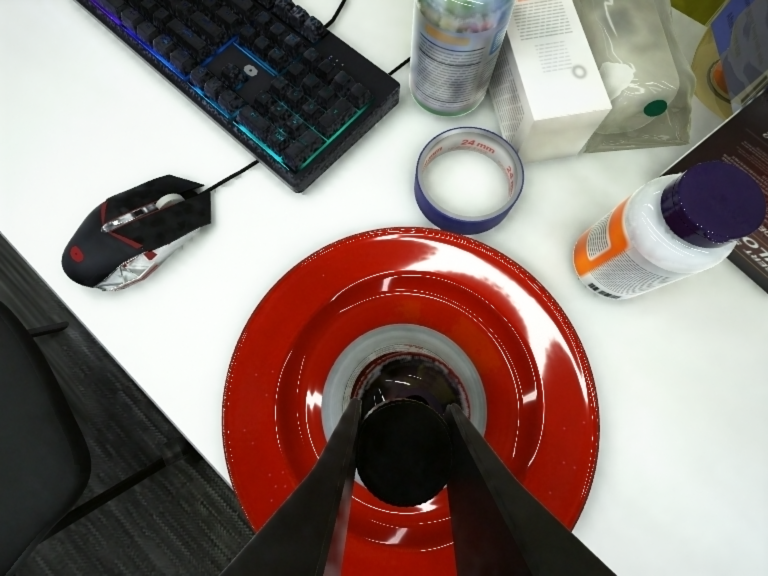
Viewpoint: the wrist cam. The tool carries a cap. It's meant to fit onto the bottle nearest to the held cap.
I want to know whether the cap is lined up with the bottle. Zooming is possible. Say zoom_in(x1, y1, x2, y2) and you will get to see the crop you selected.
zoom_in(290, 370, 470, 550)
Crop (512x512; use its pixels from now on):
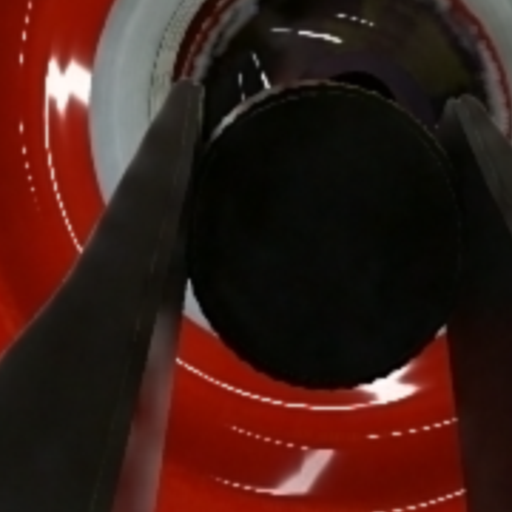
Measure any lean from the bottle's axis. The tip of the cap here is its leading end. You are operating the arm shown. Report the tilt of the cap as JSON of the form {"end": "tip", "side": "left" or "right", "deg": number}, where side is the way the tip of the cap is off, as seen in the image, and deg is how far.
{"end": "tip", "side": "left", "deg": 3}
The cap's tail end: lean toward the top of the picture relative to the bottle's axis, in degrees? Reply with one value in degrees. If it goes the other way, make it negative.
2
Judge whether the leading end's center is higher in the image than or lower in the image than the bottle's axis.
lower
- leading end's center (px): (313, 207)
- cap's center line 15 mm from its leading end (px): (324, 223)
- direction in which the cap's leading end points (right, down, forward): [-0.03, 0.29, 0.96]
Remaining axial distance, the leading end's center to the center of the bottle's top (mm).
Unclear from nearly end-on: probably 24 to 41 mm. A side view would help.
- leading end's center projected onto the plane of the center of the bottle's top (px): (306, 172)
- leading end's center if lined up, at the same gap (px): (379, 154)
